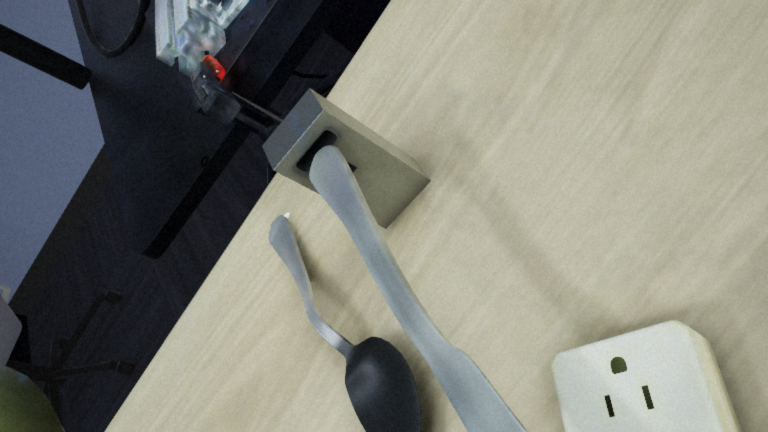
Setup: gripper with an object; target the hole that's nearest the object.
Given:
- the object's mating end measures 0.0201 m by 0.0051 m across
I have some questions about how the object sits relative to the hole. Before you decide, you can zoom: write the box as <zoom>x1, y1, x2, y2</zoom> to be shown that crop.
<zoom>240, 100, 430, 290</zoom>
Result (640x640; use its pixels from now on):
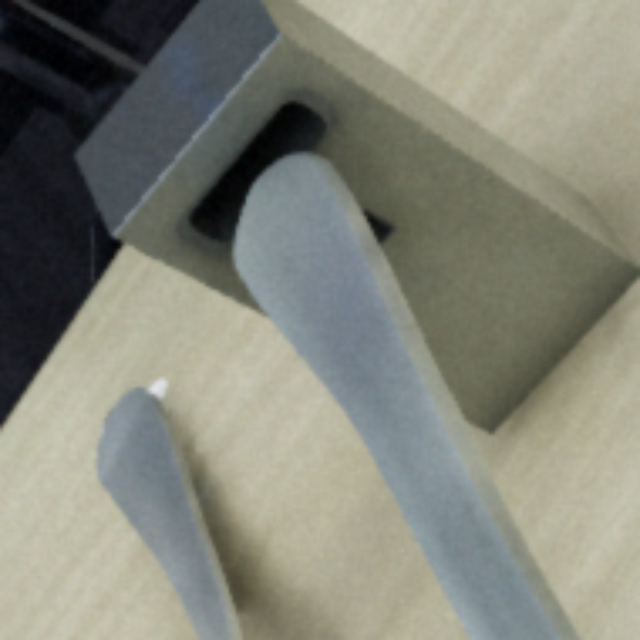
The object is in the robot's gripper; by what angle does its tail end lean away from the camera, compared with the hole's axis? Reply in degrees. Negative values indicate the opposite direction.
3
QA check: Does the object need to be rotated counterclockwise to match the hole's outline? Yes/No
No
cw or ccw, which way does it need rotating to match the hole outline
cw
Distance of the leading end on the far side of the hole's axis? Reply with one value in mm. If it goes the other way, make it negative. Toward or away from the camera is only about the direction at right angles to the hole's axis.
-0.6
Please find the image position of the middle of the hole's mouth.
(258,173)
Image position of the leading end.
(264,183)
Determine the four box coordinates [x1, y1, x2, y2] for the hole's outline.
[182, 95, 335, 248]
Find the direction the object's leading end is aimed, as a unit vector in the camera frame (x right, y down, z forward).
[-0.41, -0.63, 0.66]
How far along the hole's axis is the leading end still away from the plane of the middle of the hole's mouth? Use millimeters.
3.2 mm
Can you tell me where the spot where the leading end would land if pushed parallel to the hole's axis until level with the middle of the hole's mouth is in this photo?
(257,170)
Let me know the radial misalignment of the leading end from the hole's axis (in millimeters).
0.6 mm
